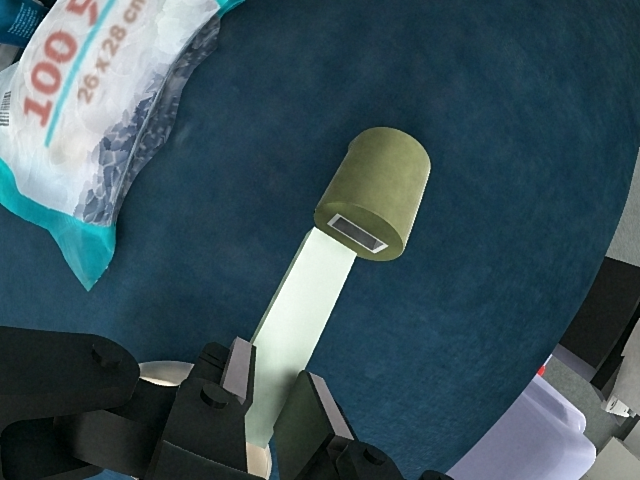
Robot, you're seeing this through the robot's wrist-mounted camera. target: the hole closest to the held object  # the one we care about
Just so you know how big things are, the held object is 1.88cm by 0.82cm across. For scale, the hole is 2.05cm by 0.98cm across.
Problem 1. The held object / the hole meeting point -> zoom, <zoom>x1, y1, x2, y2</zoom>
<zoom>170, 140, 470, 440</zoom>
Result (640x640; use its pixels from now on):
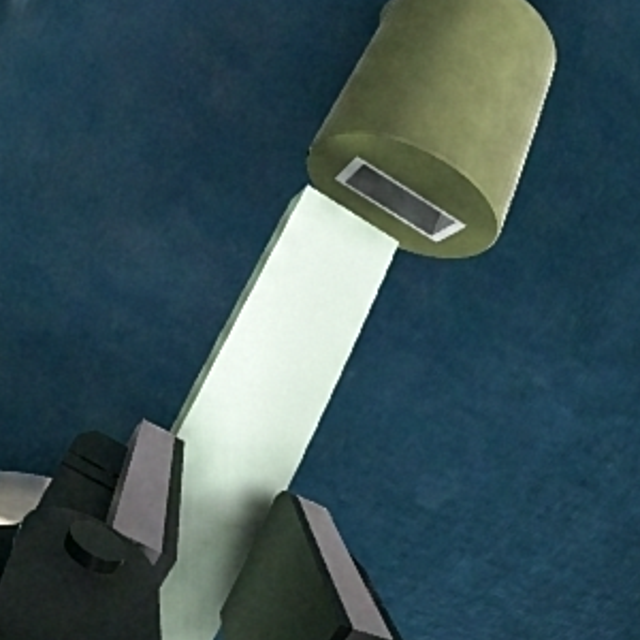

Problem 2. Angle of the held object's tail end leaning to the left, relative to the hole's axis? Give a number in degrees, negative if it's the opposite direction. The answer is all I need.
-1

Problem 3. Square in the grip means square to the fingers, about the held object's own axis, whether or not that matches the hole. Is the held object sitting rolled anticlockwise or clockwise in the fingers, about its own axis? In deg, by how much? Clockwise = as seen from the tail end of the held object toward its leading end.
1° clockwise

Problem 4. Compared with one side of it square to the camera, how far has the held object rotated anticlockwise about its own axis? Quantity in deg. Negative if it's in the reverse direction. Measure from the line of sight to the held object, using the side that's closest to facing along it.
-14

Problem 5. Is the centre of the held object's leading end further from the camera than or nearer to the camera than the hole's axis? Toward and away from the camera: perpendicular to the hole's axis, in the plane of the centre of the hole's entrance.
nearer

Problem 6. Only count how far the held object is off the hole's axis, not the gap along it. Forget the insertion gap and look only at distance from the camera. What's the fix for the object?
Move it away from the camera.

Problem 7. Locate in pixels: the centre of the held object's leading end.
[344, 220]

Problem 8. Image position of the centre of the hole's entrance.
[399, 201]

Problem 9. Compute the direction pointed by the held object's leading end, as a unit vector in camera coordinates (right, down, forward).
[0.41, -0.81, 0.42]

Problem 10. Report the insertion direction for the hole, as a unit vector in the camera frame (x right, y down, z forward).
[0.42, -0.81, 0.41]

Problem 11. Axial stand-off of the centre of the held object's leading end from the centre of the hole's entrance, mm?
10 mm

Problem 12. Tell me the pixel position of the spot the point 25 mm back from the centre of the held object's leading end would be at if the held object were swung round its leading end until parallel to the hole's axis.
[281, 345]

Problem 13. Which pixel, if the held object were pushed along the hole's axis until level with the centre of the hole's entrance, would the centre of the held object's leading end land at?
[367, 174]

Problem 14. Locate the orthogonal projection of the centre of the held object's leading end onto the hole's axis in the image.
[378, 247]

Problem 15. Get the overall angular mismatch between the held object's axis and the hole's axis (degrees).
1
